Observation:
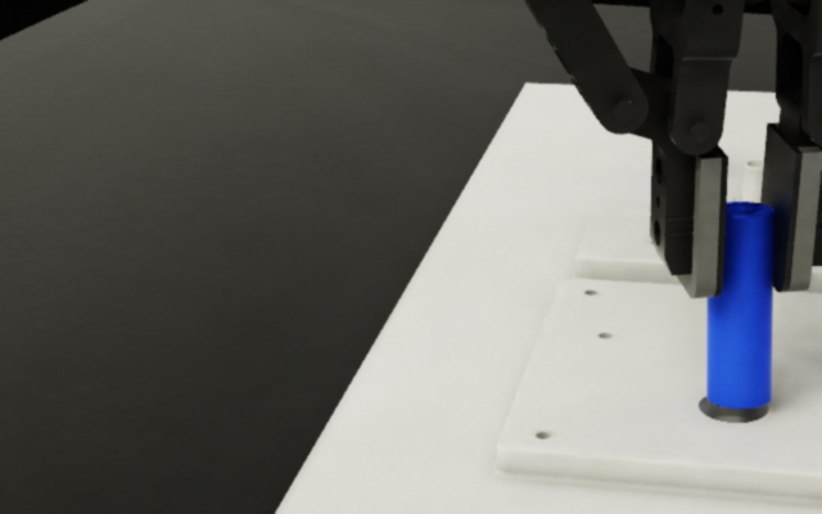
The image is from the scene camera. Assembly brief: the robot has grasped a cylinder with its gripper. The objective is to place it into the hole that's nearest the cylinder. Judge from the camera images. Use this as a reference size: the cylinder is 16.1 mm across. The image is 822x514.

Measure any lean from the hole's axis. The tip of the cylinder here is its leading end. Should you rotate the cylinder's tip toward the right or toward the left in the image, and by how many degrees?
Toward the left, 2°
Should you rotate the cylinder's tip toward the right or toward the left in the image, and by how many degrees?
Toward the left, 2°
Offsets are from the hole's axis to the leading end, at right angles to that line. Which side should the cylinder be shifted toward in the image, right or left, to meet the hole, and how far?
Left, 1.2 mm
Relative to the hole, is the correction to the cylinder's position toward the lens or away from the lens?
Toward the lens
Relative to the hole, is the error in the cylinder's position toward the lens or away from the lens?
Away from the lens
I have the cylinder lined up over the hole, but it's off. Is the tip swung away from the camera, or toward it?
Toward the camera.
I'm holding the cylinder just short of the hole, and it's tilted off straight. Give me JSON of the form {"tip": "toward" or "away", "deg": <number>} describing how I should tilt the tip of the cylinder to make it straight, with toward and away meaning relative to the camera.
{"tip": "away", "deg": 7}
